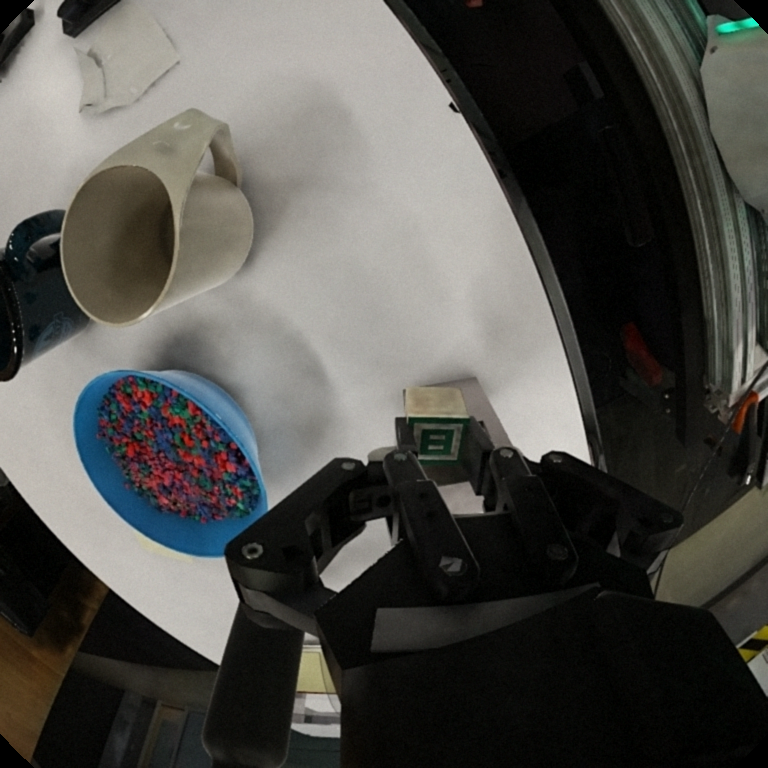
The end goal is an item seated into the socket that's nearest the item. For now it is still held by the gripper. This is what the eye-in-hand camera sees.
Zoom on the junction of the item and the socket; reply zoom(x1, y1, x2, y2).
zoom(360, 340, 560, 540)
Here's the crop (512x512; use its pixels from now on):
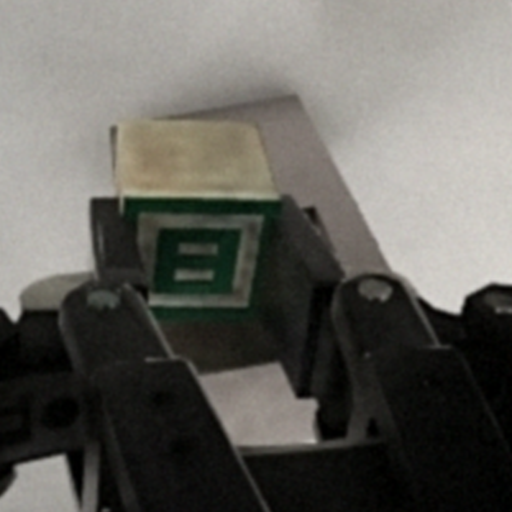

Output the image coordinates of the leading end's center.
(182, 274)

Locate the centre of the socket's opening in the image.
(264, 252)

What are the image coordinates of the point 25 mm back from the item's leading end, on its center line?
(195, 170)

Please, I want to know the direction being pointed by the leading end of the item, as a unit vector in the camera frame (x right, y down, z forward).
[-0.02, 0.87, 0.50]

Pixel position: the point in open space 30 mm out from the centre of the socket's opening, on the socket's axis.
(251, 129)

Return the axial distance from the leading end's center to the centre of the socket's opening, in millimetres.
6.2 mm

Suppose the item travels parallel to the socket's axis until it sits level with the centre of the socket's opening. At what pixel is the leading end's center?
(186, 298)

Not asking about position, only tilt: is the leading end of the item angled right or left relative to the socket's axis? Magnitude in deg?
left, 13°

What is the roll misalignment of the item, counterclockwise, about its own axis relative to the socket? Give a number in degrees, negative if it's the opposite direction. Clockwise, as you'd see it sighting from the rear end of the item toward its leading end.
-1

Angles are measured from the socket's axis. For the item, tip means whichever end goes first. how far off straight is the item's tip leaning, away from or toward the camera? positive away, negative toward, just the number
+4°

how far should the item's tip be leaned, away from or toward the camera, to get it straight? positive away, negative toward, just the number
-4°

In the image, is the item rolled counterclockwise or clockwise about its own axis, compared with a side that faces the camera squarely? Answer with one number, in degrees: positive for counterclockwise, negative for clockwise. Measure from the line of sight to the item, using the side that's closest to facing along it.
+9

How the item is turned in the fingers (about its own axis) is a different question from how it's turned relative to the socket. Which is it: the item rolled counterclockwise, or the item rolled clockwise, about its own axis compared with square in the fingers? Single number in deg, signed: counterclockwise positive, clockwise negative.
-3

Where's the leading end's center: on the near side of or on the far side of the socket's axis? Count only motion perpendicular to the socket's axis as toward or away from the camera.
near side

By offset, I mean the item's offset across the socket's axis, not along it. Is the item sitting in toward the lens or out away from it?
in

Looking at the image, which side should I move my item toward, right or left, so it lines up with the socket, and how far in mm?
Right, 17.6 mm

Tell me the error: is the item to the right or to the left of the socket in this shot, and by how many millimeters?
To the left, 17.6 millimeters
